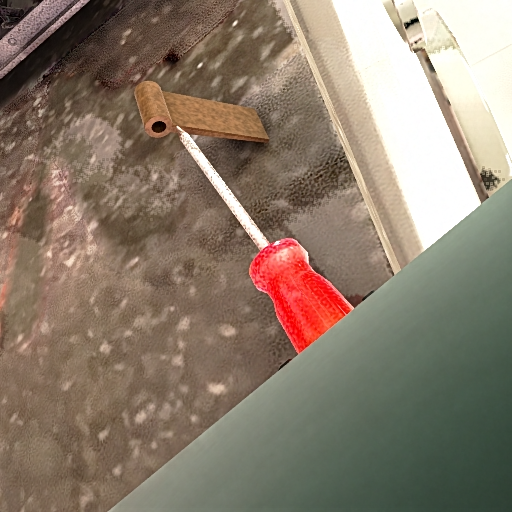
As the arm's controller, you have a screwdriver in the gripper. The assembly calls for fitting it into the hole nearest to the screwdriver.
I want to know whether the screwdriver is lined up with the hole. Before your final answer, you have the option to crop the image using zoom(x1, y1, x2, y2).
zoom(120, 90, 220, 190)
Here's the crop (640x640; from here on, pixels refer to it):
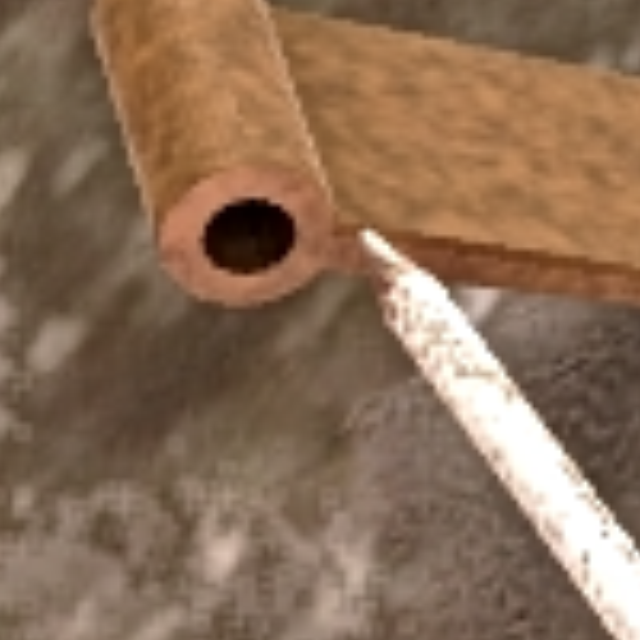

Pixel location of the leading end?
(365, 237)

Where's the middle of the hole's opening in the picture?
(249, 237)

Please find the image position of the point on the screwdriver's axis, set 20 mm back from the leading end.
(476, 392)

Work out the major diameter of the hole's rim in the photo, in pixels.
96

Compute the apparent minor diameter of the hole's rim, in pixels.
73

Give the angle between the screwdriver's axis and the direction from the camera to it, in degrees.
41.8

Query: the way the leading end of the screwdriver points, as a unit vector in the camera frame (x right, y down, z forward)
[-0.50, -0.71, 0.51]

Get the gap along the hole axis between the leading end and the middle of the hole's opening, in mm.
1

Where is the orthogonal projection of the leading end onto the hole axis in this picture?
(253, 249)

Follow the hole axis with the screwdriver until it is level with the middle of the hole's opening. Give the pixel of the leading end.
(360, 225)

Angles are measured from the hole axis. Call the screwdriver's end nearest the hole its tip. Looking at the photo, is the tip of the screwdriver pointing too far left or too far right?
It's pointing too far left.

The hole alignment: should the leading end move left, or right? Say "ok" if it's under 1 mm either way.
left

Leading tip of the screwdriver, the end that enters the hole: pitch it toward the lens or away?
Toward the lens

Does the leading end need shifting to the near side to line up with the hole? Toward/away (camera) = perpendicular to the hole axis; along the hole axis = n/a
yes

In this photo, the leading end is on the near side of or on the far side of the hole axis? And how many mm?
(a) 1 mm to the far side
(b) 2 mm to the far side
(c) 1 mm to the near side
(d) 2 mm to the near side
b

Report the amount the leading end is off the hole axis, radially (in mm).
9
